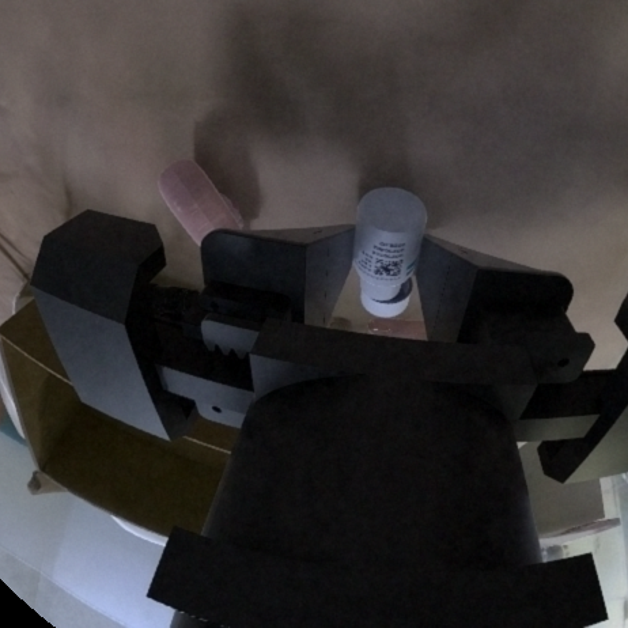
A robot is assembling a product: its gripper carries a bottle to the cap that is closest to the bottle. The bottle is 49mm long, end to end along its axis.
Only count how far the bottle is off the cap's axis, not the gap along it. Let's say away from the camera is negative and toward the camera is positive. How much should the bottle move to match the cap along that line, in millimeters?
-2.1 mm
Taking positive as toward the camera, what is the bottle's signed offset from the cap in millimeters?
+2.1 mm
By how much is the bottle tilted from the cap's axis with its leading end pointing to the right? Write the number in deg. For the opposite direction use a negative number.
-1
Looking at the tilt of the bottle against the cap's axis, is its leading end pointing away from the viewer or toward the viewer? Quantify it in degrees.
1 degree away
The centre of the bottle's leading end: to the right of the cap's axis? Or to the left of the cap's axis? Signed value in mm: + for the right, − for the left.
-3.0
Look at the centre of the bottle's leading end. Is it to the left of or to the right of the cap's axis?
Left
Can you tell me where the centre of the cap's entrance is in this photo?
(387, 282)
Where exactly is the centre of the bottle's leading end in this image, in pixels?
(380, 284)
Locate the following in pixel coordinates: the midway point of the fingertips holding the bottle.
(391, 237)
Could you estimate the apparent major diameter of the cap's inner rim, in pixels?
45
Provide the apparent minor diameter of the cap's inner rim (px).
34
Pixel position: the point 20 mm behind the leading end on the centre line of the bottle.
(385, 256)
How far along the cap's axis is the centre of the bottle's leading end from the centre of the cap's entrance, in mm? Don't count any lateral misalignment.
1.0 mm
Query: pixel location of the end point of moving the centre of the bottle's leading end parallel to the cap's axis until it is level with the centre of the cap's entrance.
(380, 285)
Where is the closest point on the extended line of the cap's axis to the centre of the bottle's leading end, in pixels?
(387, 281)
